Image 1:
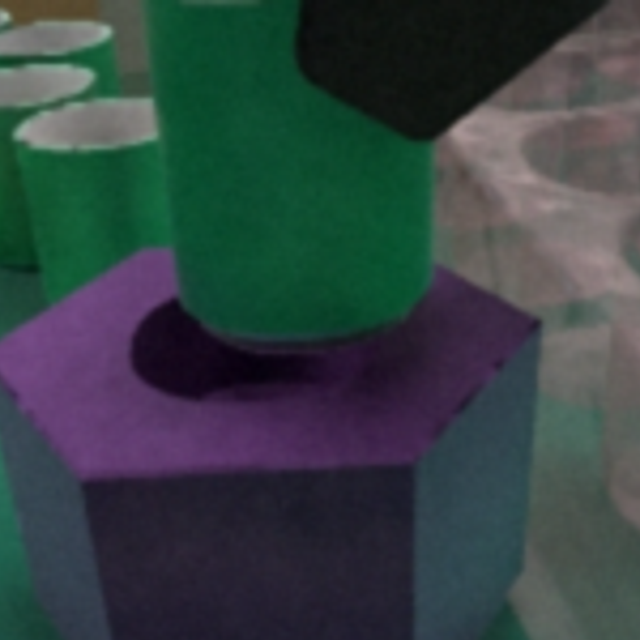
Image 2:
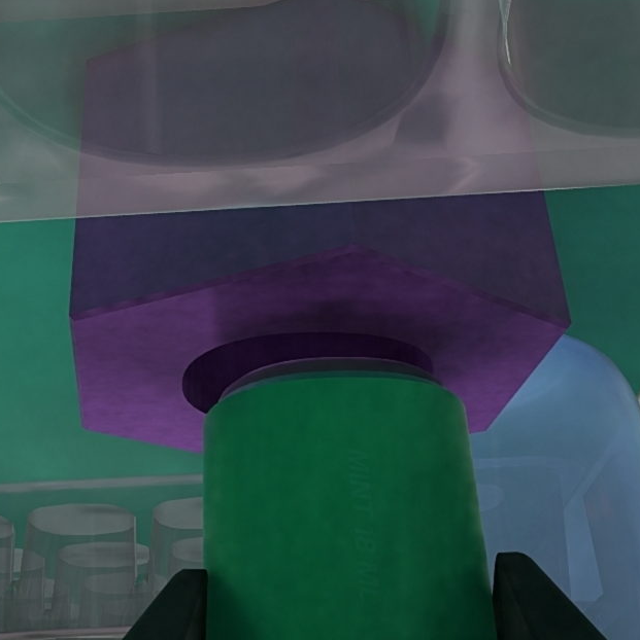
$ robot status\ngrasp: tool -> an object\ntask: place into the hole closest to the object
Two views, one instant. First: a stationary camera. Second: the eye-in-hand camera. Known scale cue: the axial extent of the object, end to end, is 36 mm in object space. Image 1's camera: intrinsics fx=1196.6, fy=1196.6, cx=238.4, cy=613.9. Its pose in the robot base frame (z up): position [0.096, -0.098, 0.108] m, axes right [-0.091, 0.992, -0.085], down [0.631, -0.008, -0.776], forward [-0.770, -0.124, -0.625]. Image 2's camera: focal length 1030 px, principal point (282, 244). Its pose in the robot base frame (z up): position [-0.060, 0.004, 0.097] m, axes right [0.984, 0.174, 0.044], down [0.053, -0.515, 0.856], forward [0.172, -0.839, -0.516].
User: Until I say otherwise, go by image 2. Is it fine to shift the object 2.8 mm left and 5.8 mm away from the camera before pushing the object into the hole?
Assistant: Yes. It's already straight, so go ahead.
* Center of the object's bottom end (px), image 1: (305, 309)
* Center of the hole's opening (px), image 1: (254, 335)
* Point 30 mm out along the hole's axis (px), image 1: (231, 62)
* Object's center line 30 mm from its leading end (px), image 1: (289, 23)
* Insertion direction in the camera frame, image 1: [0.08, 0.78, 0.63]
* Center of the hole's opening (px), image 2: (307, 383)
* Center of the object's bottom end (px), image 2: (330, 390)
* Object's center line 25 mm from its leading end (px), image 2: (346, 606)
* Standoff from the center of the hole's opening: 3.6 mm
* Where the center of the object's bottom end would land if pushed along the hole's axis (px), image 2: (328, 363)
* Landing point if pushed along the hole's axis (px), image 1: (307, 338)

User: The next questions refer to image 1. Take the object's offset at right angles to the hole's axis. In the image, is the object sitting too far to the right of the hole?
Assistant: Yes
